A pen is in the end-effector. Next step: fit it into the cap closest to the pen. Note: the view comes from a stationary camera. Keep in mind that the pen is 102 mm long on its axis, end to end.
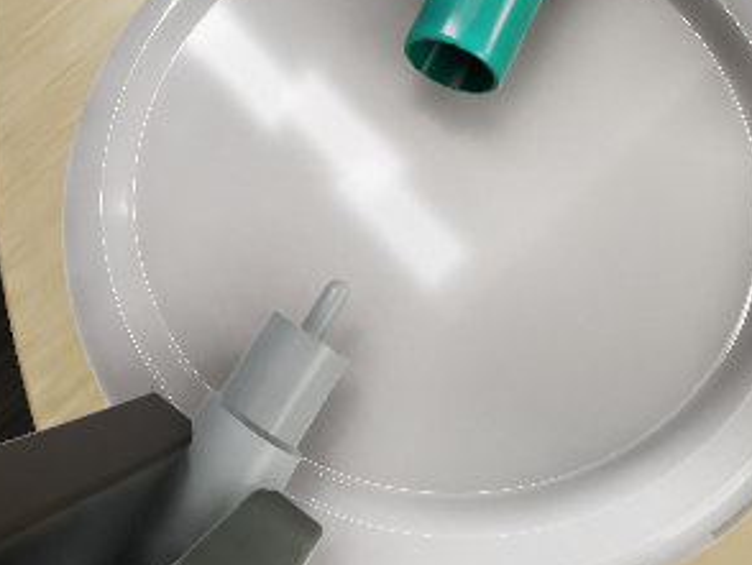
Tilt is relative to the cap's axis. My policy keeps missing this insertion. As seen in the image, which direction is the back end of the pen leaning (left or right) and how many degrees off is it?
Left, 6.0 degrees
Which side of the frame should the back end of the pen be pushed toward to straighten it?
Right
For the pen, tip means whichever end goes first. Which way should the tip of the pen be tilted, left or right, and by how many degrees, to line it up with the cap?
Left, 6.0 degrees
